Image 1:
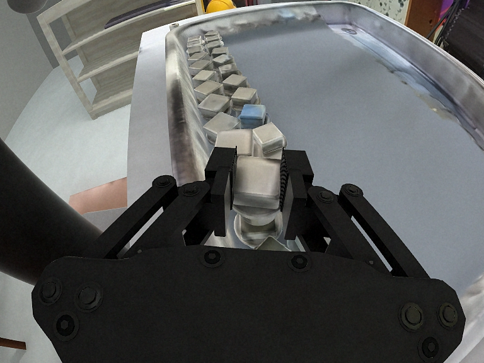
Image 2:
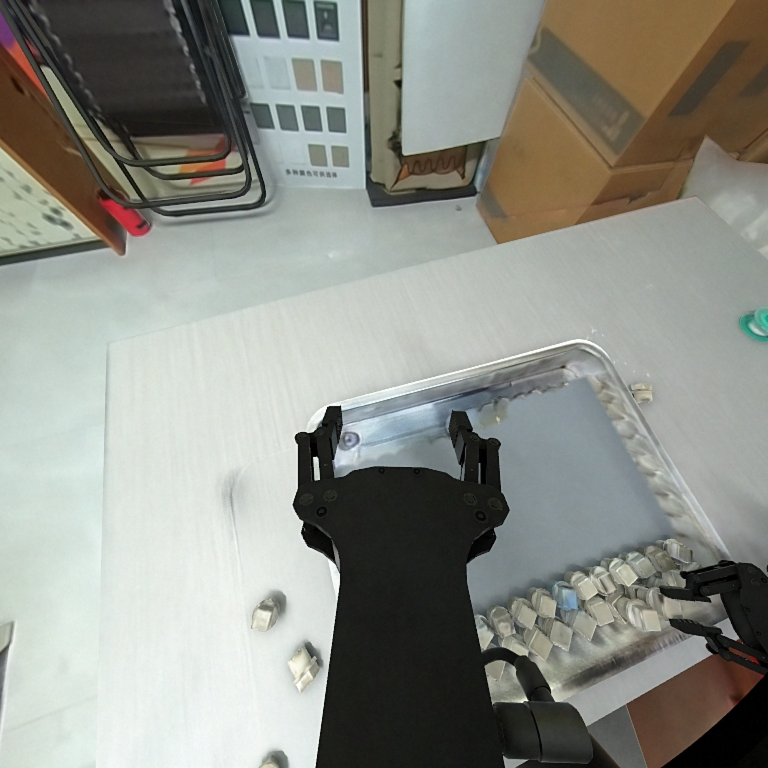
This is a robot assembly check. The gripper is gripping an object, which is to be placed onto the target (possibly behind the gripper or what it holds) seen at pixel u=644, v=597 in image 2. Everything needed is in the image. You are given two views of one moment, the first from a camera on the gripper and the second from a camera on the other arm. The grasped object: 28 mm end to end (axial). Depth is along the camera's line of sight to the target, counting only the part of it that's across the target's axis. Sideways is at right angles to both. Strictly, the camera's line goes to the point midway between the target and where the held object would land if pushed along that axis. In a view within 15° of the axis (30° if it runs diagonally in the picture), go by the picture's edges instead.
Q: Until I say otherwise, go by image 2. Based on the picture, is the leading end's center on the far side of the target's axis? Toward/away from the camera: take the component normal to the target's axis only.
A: No
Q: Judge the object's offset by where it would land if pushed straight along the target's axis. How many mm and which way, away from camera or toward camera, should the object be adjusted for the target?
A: 2 mm away from the camera.
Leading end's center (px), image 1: (258, 208)
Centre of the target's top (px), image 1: (257, 215)
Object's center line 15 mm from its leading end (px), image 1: (258, 192)
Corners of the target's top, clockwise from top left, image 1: (239, 201), (273, 198), (277, 230), (240, 234)
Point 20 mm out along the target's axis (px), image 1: (255, 195)
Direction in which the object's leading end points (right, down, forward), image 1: [0.07, 0.57, 0.82]
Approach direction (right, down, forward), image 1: [0.10, 0.57, 0.82]
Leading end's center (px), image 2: (645, 597)
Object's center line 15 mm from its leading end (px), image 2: (658, 602)
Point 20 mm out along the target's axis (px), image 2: (662, 604)
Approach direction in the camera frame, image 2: [-0.03, 0.37, 0.93]
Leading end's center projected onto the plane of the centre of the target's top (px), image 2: (642, 596)
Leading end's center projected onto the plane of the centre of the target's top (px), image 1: (258, 211)
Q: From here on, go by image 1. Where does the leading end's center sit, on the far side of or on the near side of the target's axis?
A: Far side
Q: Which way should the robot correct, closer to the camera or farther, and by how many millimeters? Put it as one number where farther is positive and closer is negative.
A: -2 mm
